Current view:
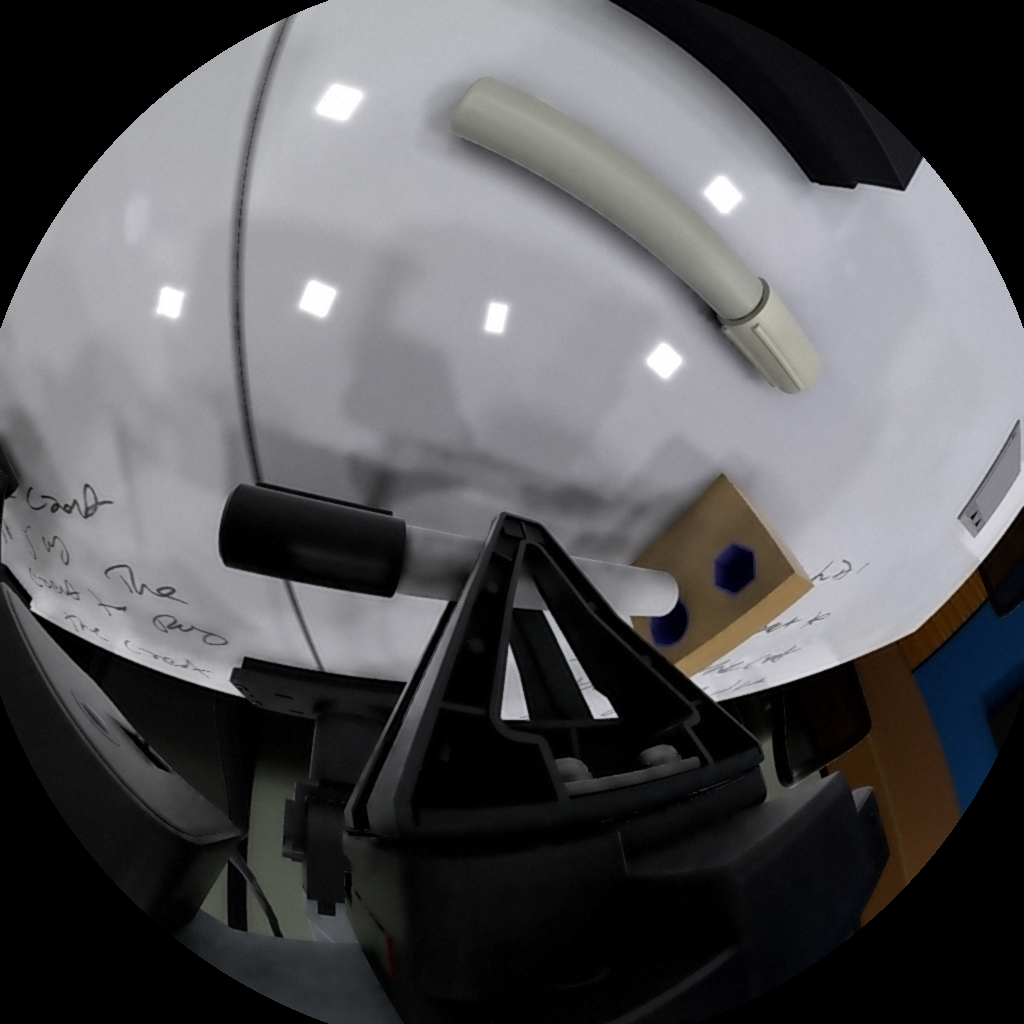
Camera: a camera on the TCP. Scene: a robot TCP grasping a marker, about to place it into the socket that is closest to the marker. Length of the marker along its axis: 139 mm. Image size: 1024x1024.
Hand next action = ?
Tilt the marker's back end 7.2 degrees up in the image and 2.1 degrees away from the camera, pivoting on its leading end. Move the marker 10 mm down in the image and 3 mm away from the camera. Then slide it straight in.
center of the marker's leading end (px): [662, 594]
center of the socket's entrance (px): [668, 622]
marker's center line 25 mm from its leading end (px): [616, 589]
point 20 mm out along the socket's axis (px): [636, 615]
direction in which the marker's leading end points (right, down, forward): [0.87, 0.20, 0.45]
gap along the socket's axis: 13 mm
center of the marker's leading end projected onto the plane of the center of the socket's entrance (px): [681, 599]
